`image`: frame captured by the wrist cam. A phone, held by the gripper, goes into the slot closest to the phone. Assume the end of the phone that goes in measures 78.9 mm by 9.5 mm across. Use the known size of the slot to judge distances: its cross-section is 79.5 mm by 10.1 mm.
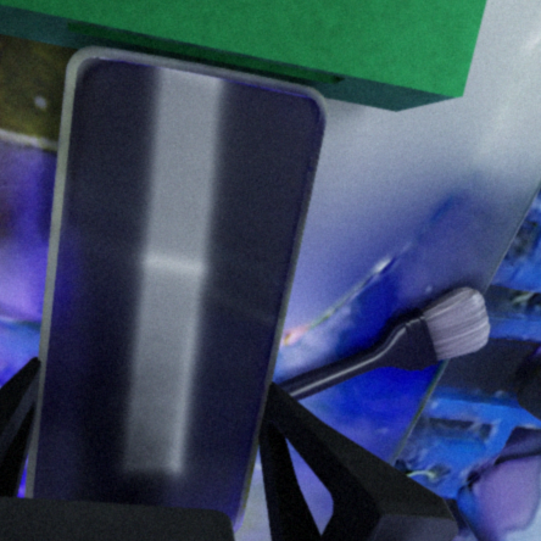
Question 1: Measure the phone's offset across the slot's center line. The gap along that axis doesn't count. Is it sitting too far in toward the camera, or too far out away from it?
Too far out away from it
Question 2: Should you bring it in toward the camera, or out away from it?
In toward the camera
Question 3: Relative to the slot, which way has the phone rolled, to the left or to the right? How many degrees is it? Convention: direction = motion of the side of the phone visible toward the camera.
1 degree right
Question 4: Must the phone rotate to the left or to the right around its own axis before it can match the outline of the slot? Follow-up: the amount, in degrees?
1 degree left
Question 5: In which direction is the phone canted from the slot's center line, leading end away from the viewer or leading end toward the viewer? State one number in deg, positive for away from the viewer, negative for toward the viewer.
-3
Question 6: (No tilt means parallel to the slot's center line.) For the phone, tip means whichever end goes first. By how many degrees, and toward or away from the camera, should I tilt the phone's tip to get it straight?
3 degrees, away from the camera.
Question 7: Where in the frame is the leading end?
(205, 66)
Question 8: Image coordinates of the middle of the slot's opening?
(208, 54)
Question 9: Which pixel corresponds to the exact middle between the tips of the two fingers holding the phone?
(155, 383)
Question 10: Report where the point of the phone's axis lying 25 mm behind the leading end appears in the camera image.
(191, 152)
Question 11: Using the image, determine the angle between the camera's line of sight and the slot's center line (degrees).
77
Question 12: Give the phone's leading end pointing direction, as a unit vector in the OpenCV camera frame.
[0.16, -0.96, -0.24]
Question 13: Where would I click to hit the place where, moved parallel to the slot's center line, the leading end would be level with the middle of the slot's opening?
(206, 59)
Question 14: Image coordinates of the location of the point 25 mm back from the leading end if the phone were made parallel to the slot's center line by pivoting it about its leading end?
(191, 152)
